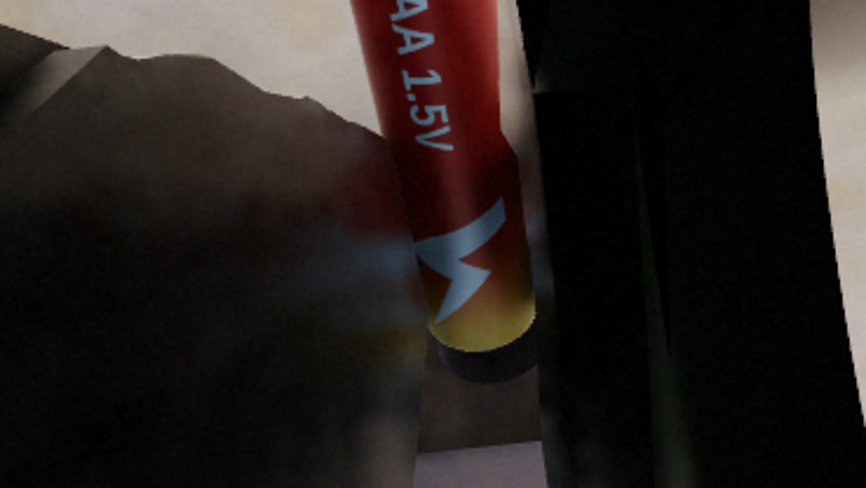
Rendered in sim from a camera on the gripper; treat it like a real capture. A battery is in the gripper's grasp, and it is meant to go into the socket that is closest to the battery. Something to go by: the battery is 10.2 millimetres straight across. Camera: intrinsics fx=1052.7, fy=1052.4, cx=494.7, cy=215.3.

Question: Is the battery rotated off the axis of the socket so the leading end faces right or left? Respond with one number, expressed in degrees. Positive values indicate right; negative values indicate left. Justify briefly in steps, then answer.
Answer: Leading end at [481, 311]
30 mm back along its center line: [430, 29]
If it were straight, that would be at [375, 56]
The difference has a component of 62.0 px right
At about 14.36 px/mm, that's 62.0 / 14.36 = 4.3 mm
Its tail end leans asin(4.3 / 30) = 8° that way, so its leading end points left
Final answer: -8
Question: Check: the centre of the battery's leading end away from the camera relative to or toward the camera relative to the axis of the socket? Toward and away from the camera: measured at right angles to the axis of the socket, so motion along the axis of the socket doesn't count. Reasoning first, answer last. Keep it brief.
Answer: Leading end at [481, 311], socket at [495, 332]
Gap along the axis ≈ 5.7 mm
Pushed straight in, it lands at [496, 347]
Its miss has a component of 14.2 px toward the camera
Scale that way ≈ 8.47 px/mm
Offset = 14.2 / 8.47 = 1.7 mm
Final answer: toward
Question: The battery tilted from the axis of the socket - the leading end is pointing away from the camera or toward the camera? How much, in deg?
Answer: toward, 2°
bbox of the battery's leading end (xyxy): [425, 270, 538, 356]
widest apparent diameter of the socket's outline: 121 px
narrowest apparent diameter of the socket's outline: 95 px
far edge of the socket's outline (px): [478, 289]
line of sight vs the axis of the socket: 38°
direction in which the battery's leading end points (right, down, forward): [0.11, 0.72, 0.68]
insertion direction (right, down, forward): [0.23, 0.65, 0.72]
